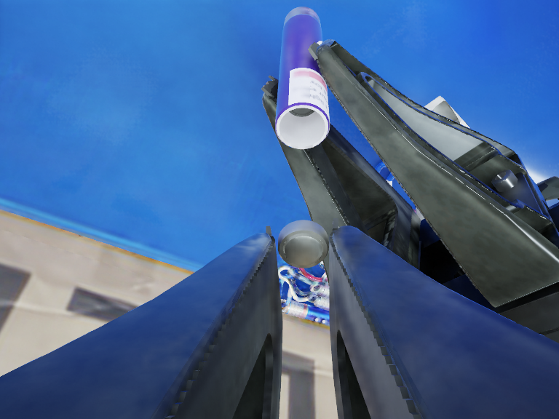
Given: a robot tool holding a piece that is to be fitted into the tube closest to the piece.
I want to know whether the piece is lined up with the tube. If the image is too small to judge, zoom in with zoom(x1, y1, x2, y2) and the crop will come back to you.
zoom(140, 10, 420, 290)
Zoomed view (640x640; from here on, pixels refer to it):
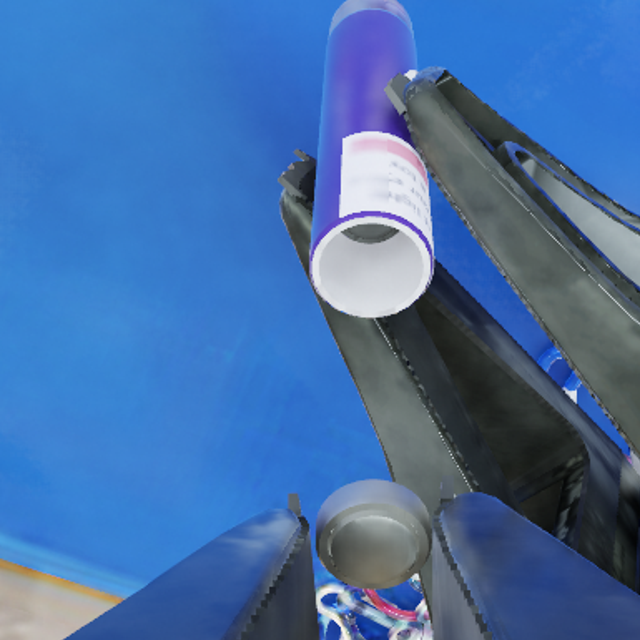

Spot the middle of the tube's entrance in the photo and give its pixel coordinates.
(371, 268)

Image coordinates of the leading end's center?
(372, 523)

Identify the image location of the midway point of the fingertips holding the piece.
(373, 572)

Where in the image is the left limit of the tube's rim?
(318, 270)

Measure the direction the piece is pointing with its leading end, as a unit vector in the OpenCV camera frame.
[0.03, -0.54, 0.84]

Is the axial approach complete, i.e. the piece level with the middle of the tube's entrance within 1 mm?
No

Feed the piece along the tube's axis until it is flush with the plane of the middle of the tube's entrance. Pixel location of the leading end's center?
(367, 271)

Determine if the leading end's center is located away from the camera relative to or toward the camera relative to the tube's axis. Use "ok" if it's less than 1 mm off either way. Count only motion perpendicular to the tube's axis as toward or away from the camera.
ok

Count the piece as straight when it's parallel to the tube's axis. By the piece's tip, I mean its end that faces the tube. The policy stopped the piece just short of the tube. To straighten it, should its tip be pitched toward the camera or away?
Its tip should be pitched toward the camera.

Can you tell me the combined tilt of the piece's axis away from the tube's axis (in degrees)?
10.9
